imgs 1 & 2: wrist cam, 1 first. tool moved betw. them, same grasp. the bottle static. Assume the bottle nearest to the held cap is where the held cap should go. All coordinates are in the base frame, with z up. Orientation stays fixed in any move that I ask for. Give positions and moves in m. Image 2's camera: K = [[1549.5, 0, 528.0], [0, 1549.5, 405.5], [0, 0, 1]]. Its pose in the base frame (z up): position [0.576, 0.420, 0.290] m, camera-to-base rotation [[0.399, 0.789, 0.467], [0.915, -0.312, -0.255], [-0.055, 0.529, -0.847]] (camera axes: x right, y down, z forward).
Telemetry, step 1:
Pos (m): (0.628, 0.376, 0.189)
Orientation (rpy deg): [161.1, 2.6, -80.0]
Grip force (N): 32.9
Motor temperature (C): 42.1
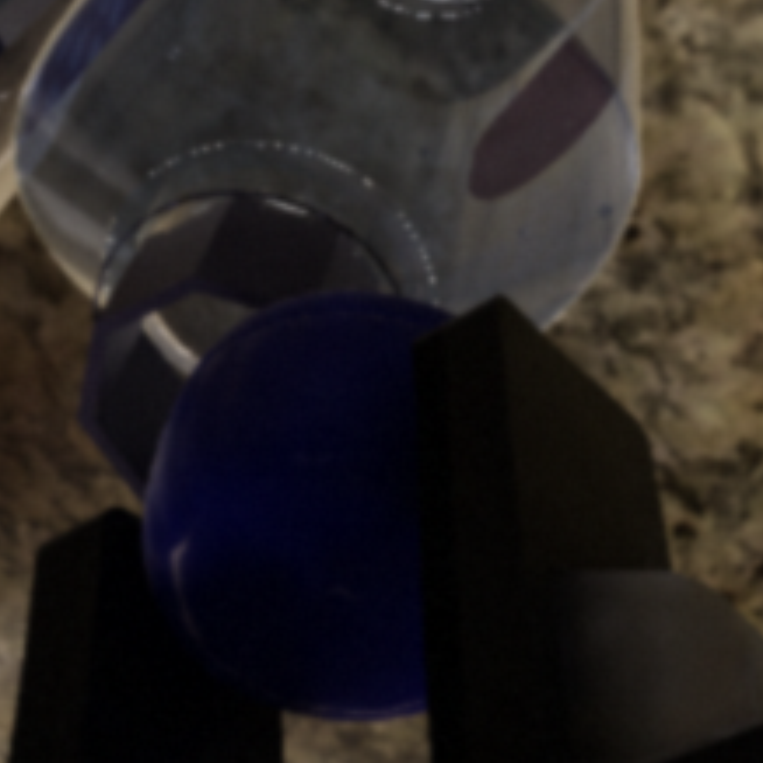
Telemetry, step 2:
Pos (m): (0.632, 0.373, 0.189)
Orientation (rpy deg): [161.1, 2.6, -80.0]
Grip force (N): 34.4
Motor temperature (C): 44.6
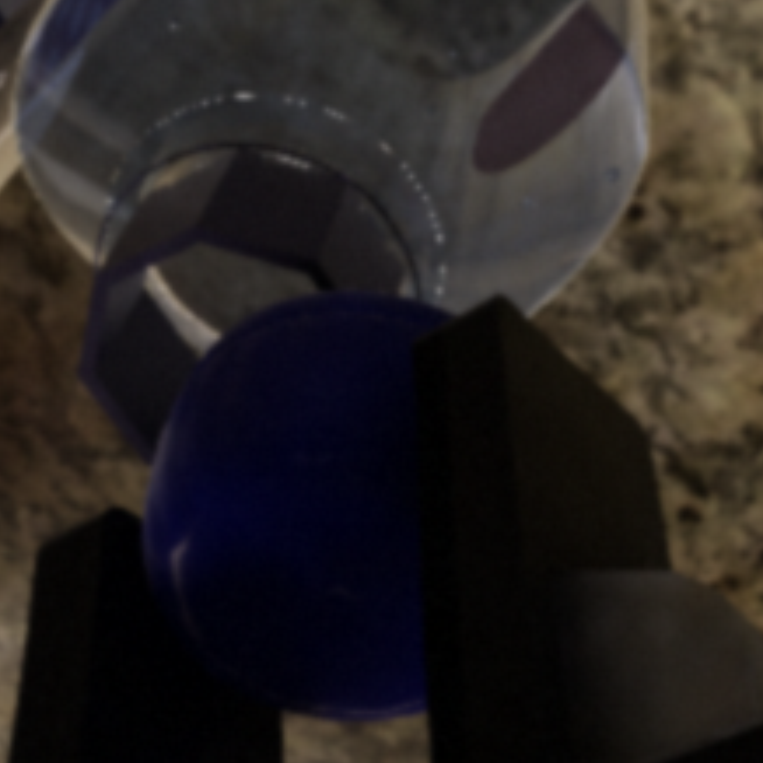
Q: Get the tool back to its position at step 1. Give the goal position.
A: (0.628, 0.376, 0.189)

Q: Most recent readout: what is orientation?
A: [161.1, 2.6, -80.0]
